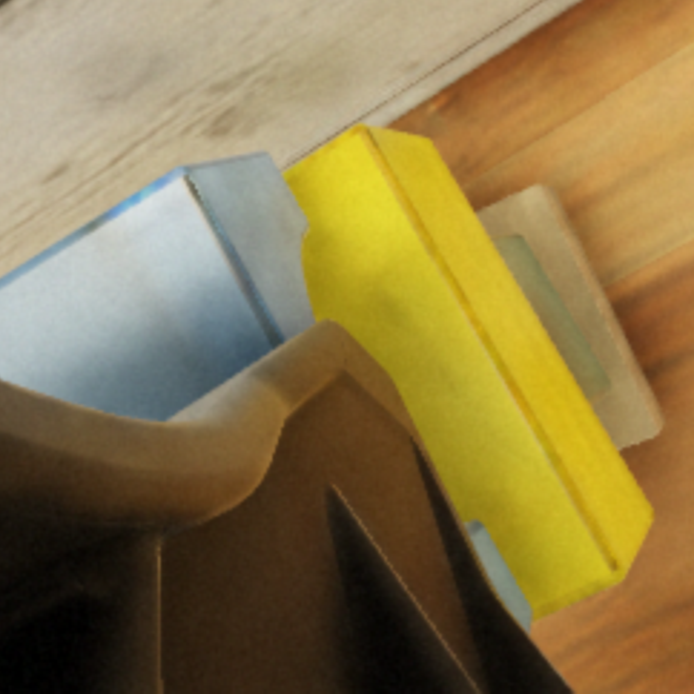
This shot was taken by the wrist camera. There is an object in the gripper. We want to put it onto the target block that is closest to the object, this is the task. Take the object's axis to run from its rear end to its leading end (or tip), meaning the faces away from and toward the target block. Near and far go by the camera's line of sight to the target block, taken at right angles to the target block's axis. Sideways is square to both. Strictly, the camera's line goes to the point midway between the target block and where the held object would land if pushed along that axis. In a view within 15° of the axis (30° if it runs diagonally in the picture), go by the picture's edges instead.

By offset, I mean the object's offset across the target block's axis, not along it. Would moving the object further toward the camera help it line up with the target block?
Yes
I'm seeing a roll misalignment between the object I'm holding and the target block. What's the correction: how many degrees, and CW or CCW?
2° CCW
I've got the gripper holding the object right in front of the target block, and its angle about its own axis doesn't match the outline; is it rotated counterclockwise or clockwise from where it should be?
It's rotated 2° clockwise from where it should be.
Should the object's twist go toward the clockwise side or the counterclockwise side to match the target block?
counterclockwise
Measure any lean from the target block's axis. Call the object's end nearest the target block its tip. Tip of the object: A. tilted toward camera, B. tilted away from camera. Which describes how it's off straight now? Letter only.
B
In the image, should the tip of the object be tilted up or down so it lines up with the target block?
down
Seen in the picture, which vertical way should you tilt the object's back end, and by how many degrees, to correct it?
Up, 10°
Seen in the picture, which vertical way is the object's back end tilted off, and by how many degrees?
Down, 10°
